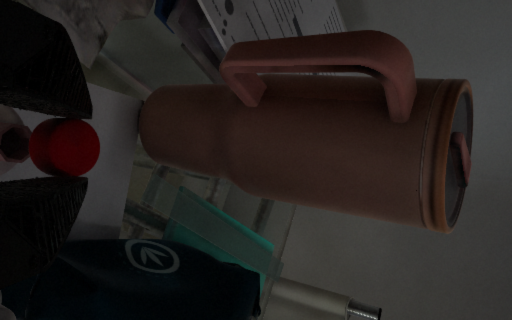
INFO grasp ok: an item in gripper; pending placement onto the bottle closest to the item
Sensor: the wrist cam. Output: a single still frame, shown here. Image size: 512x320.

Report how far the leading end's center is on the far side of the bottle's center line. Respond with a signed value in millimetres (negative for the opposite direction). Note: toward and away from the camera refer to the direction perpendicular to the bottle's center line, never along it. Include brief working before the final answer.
Leading end at (55, 146), bottle at (17, 143)
Gap along the axis ≈ 33.6 mm
Pushed straight on, it lands at (12, 140)
Its miss has a component of 5.7 px toward the camera
Scale that way ≈ 2.16 px/mm
Offset = 5.7 / 2.16 = 2.6 mm
So: -2.6
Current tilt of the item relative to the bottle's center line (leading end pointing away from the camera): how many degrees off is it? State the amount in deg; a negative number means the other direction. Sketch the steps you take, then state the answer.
If it were straight, the item would be seen about 33° from end-on
It's seen about 31° from end-on
Its back end leans 33 - 31 = 2° toward the camera, so its leading end points away from the camera
So: 2
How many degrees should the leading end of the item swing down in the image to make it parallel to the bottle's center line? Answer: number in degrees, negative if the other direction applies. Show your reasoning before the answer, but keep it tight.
Leading end at (55, 146)
10 mm back along its center line: (69, 147)
If it were straight, that would be at (69, 149)
The difference has a component of 1.6 px up in the image
At about 2.47 px/mm, that's 1.6 / 2.47 = 0.6 mm
Its back end leans asin(0.6 / 10) = 3° that way, so its leading end points down in the image
So: -3
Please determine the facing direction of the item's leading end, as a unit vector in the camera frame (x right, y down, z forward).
[-0.82, -0.04, 0.57]
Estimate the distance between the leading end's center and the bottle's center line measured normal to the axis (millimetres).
2.8 mm
